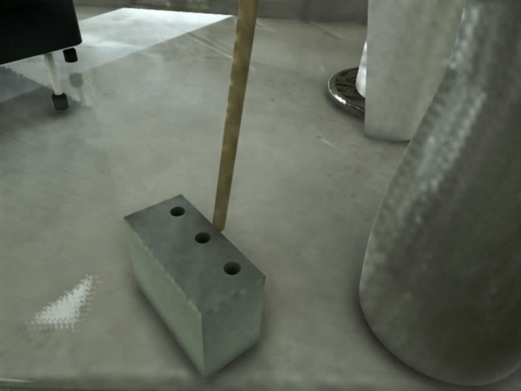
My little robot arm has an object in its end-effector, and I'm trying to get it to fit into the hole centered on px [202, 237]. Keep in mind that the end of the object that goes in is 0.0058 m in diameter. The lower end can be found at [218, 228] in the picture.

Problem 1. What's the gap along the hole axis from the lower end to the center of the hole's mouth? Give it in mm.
1 mm
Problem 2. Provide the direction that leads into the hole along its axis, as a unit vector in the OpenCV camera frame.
[-0.06, 0.79, 0.61]
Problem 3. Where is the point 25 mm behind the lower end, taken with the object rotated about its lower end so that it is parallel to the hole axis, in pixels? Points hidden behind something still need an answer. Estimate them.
[217, 183]
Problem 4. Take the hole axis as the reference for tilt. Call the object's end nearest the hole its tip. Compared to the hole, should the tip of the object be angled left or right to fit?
Right.
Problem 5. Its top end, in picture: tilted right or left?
right
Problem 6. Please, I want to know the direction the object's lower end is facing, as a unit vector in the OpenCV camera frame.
[-0.17, 0.78, 0.60]
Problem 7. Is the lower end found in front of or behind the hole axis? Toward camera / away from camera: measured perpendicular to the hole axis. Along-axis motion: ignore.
Behind
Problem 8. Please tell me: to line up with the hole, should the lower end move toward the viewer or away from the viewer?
Toward
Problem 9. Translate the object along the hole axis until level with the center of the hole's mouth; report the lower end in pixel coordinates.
[218, 229]
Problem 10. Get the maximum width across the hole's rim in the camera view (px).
16
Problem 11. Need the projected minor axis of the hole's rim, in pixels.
11
